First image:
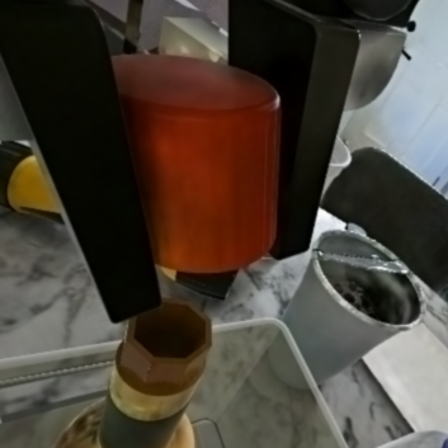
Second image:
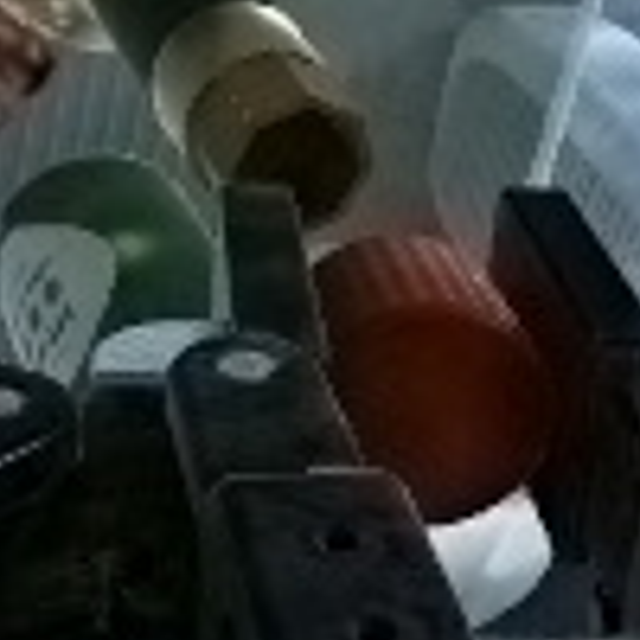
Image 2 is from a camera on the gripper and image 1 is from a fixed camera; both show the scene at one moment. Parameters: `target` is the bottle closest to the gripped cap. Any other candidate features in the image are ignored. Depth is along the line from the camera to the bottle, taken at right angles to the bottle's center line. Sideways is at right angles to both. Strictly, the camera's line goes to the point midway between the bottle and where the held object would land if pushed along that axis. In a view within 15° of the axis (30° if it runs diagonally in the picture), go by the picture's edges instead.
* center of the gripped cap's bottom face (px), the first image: [204, 227]
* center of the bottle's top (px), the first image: [172, 329]
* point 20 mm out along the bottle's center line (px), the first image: [192, 271]
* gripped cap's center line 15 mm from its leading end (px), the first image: [199, 135]
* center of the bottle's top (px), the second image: [297, 170]
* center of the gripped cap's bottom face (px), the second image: [390, 339]
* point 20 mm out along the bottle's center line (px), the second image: [361, 265]
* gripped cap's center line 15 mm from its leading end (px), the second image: [419, 409]
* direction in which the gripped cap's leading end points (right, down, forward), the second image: [-0.01, -0.25, 0.97]
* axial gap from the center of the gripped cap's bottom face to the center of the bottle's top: 32 mm
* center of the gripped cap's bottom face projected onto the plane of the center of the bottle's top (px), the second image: [285, 178]
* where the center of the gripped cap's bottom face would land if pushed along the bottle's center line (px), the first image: [167, 333]
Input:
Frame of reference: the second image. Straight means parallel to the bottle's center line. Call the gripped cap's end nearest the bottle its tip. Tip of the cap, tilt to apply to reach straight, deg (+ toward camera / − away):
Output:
16°
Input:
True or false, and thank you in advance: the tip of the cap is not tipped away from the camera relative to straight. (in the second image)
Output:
False
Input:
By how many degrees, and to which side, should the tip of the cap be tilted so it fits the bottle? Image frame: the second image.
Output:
5° to the left
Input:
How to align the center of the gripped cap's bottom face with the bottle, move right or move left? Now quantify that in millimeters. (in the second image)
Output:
2 mm right
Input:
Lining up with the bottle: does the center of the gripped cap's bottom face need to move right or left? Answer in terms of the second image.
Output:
right
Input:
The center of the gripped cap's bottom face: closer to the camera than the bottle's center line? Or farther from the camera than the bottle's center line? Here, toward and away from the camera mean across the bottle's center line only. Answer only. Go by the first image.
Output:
closer
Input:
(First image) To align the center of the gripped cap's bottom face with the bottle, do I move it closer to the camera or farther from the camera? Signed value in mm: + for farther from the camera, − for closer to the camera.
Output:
2
